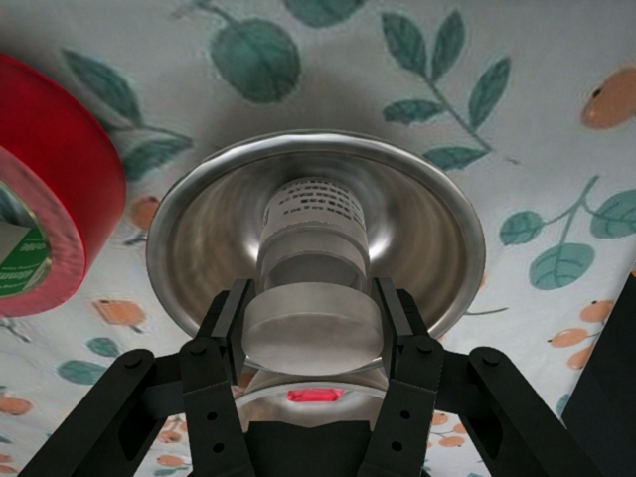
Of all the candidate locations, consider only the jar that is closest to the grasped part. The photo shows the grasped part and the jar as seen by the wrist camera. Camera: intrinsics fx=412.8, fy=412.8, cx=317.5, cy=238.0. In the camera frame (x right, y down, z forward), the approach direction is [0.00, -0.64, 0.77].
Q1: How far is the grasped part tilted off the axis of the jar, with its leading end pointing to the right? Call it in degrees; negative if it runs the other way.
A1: -0.1

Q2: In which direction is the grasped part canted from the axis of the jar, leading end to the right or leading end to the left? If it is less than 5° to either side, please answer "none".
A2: none

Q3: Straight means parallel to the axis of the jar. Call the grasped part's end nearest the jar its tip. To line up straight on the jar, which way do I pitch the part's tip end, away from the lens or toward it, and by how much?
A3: Away from the lens, 11.0°

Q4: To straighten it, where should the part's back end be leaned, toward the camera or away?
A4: It should be leaned toward the camera.

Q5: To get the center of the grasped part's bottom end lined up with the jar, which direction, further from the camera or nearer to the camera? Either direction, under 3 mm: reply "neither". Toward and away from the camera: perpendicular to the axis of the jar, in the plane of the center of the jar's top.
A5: neither

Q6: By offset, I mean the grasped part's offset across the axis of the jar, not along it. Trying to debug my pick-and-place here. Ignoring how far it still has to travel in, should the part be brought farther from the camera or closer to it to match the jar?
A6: Closer
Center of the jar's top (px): [313, 290]
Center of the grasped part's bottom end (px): [312, 318]
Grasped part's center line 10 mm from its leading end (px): [312, 343]
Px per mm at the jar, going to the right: 2.5
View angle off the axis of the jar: 47.0°
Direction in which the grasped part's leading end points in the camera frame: [0.00, -0.78, 0.63]
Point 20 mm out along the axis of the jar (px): [313, 331]
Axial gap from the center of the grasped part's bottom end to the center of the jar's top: 13 mm
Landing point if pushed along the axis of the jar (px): [313, 293]
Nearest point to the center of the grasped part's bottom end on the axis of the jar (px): [313, 315]
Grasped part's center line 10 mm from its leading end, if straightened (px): [312, 340]
